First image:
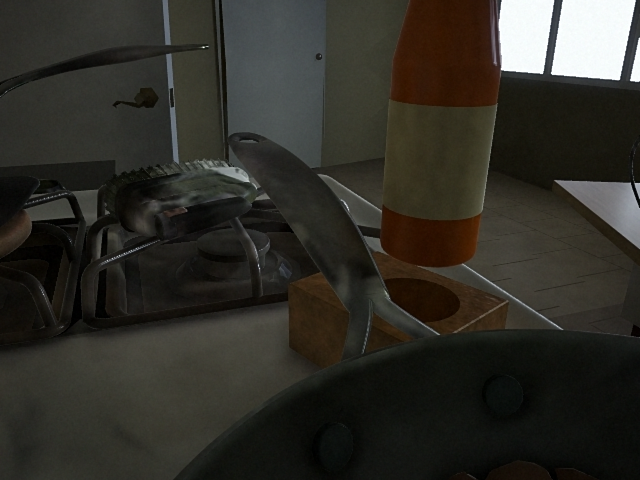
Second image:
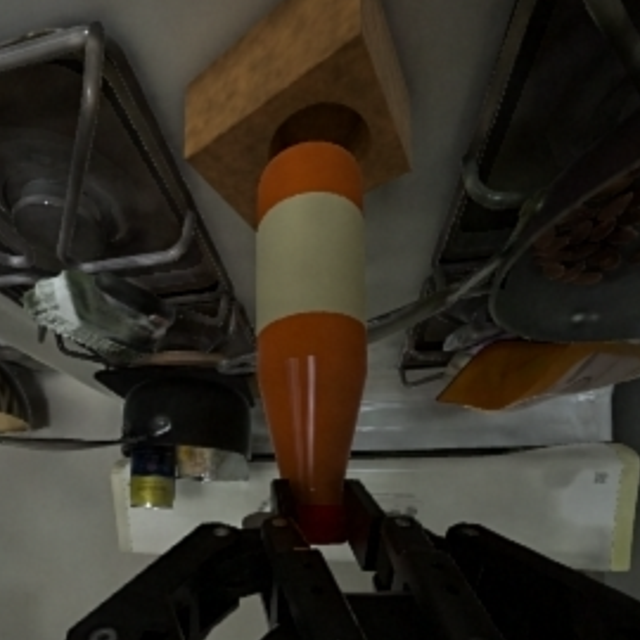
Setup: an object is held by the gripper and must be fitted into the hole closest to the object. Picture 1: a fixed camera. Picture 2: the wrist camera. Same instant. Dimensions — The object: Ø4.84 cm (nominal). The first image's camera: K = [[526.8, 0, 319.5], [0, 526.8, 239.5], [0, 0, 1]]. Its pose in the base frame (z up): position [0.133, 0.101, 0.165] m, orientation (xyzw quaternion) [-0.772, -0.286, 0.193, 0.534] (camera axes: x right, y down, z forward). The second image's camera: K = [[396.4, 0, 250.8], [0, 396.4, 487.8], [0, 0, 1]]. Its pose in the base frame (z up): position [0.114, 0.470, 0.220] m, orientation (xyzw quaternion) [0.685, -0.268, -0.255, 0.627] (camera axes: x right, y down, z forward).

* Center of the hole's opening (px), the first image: (410, 298)
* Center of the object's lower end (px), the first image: (426, 250)
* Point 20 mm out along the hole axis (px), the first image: (413, 262)
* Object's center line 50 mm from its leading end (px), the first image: (436, 154)
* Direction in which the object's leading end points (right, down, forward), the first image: [-0.02, 0.93, 0.36]
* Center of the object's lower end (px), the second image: (308, 186)
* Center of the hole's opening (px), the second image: (318, 155)
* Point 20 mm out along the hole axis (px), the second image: (318, 193)
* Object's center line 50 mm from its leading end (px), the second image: (310, 287)
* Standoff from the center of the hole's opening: 24 mm
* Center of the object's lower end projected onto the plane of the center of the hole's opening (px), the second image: (308, 138)
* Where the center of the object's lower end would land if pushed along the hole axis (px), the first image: (423, 292)
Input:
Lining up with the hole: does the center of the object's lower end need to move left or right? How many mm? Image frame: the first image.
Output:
Left, 6 mm
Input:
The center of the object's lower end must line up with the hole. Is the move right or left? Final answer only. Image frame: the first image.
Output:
Left
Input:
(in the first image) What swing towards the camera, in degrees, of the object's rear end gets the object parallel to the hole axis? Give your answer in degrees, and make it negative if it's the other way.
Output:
0
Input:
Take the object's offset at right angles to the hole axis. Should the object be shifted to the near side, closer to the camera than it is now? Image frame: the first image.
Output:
Yes
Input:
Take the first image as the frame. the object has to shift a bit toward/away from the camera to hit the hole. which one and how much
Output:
toward, 8 mm
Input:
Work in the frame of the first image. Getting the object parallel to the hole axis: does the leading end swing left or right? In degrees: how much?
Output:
Right, 1°
